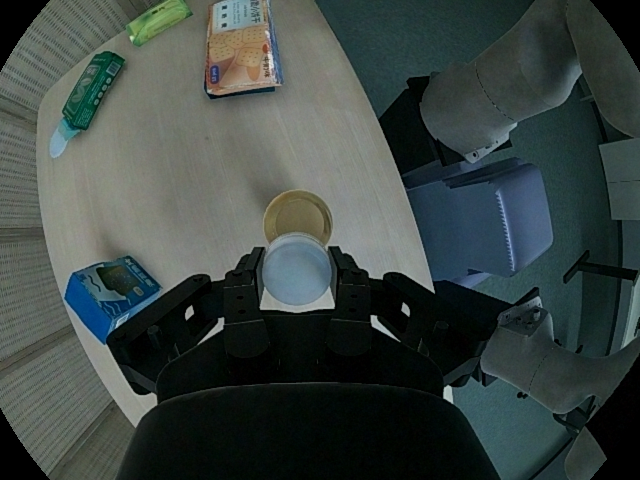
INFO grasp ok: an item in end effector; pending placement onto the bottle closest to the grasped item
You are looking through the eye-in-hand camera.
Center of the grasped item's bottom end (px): (296, 263)
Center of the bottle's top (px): (299, 224)
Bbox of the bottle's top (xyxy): [275, 200, 324, 249]
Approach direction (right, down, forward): [-0.12, -0.06, 0.99]
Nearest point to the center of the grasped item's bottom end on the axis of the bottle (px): (301, 224)
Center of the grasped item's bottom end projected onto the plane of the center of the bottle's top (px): (295, 258)
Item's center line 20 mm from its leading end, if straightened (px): (297, 268)

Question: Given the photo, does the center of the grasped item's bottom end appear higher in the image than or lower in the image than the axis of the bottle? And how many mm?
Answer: Lower, 24.2 mm

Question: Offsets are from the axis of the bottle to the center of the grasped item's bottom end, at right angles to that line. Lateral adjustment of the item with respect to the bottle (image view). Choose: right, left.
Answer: Right

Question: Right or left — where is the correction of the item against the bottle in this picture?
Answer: Right

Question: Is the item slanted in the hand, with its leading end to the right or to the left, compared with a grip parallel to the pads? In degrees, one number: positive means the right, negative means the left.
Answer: 0

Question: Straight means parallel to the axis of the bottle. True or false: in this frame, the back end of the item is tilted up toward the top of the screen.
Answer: False

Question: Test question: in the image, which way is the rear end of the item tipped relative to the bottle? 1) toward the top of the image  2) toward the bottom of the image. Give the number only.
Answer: 2
